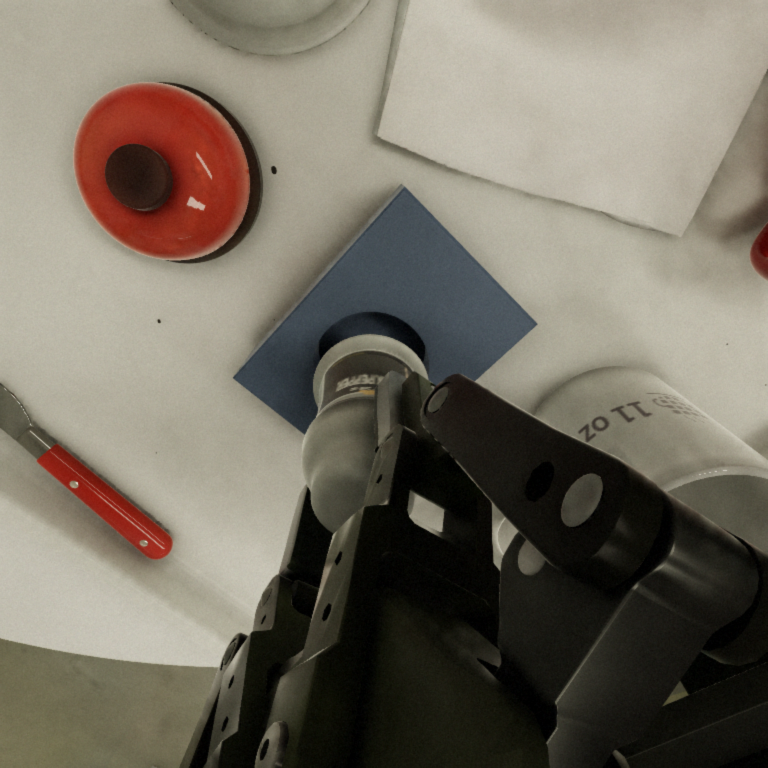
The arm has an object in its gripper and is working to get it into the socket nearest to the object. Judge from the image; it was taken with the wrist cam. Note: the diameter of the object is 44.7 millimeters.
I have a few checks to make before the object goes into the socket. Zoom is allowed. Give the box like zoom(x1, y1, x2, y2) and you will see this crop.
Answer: zoom(230, 230, 580, 580)
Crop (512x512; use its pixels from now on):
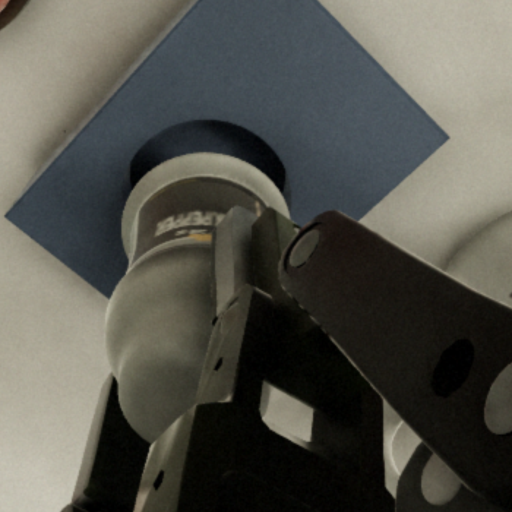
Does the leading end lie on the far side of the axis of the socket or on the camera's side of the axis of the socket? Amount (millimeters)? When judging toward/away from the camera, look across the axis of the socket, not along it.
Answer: 0.1 mm to the far side
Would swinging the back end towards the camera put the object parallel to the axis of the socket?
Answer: Yes
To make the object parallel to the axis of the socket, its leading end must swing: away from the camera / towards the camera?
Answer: Away
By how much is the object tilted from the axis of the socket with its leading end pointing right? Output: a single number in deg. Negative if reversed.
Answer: 1
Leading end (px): (206, 230)
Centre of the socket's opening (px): (206, 202)
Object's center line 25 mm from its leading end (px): (203, 278)
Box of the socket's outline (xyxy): [121, 119, 291, 278]
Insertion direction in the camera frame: [-0.01, -0.39, 0.92]
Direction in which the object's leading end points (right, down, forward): [0.01, -0.45, 0.89]
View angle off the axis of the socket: 21°
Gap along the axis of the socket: 20.0 mm
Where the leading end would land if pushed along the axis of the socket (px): (207, 202)
